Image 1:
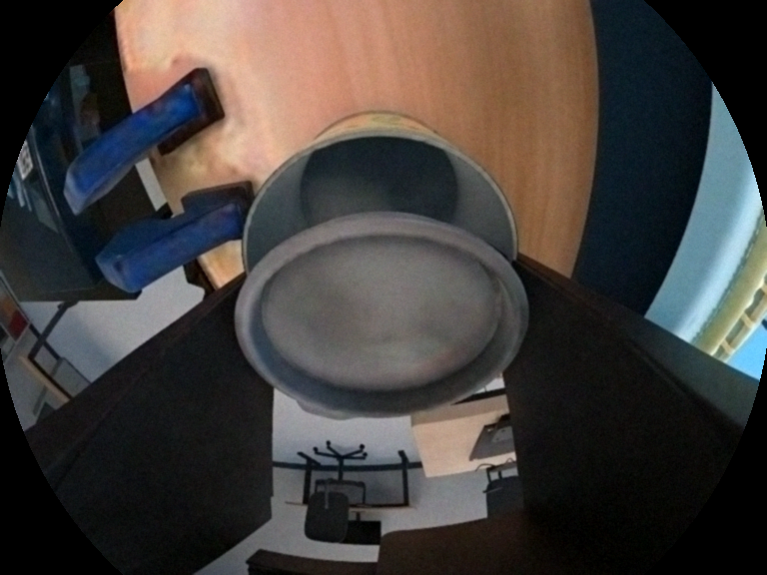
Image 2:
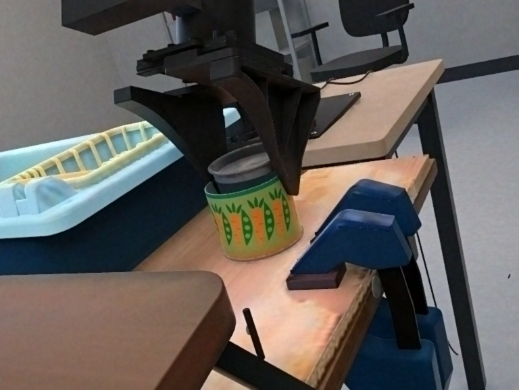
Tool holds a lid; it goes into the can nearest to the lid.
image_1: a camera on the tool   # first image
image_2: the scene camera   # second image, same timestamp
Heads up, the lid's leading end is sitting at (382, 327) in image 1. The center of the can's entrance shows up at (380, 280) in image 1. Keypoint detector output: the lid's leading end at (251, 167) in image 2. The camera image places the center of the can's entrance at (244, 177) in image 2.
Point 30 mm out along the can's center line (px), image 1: (383, 410)
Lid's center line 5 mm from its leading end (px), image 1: (382, 343)
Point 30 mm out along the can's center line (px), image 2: (232, 140)
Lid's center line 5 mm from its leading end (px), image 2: (250, 161)
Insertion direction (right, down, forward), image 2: [0.27, 0.91, 0.31]
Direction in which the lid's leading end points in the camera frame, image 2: [0.29, 0.90, 0.32]
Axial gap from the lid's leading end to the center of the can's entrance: 3 mm
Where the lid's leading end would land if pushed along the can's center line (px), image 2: (253, 171)
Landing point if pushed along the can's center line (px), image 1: (381, 317)
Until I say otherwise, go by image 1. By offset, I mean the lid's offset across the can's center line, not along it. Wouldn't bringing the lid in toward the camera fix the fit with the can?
Yes
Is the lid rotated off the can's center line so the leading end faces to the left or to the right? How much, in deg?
Left, 1°
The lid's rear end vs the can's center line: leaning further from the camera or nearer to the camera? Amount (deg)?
Nearer, 1°
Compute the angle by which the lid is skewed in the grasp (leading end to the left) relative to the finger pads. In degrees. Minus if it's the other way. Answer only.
0
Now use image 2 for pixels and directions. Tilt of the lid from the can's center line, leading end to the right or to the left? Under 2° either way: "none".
none
